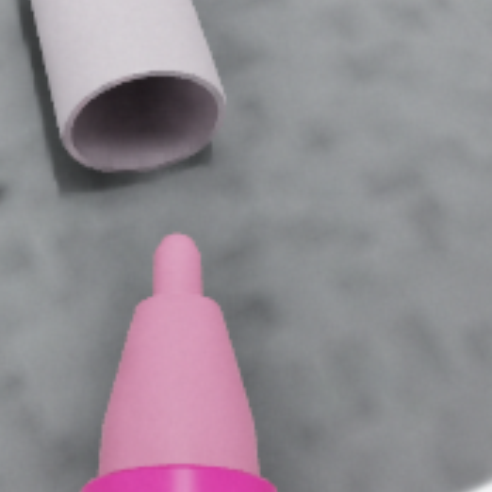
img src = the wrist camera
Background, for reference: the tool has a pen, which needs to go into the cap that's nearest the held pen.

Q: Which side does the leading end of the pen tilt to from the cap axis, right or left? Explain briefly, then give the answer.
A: Leading end at [177, 241]
20 mm back along its center line: [178, 459]
If it were straight, that would be at [231, 452]
The difference has a component of 52.3 px left
At about 12.55 px/mm, that's 52.3 / 12.55 = 4.2 mm
Its tail end leans asin(4.2 / 20) = 12° that way, so its leading end points right
Answer: Right

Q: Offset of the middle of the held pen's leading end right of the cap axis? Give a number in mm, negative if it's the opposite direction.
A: 0.0

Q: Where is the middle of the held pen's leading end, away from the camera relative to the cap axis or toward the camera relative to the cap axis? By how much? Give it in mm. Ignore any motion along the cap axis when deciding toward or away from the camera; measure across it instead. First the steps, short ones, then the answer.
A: Leading end at [177, 241], cap at [145, 124]
Gap along the axis ≈ 15.1 mm
Pushed straight in, it lands at [142, 113]
Its miss has a component of 11.9 px toward the camera
Scale that way ≈ 6.3 px/mm
Offset = 11.9 / 6.3 = 1.9 mm
Answer: Toward, 1.9 mm
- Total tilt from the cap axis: 12 degrees
